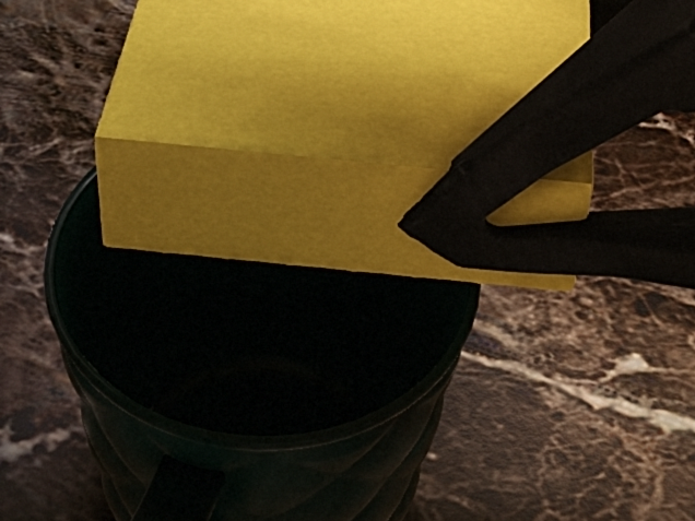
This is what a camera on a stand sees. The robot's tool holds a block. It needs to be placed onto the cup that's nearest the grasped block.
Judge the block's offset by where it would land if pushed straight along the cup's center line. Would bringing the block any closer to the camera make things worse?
No
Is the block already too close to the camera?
No
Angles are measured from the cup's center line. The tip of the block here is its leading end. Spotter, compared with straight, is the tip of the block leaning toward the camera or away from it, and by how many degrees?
Toward the camera, 7°
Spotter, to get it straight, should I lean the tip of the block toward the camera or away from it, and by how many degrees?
Away from the camera, 7°
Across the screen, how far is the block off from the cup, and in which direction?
17.4 mm to the right
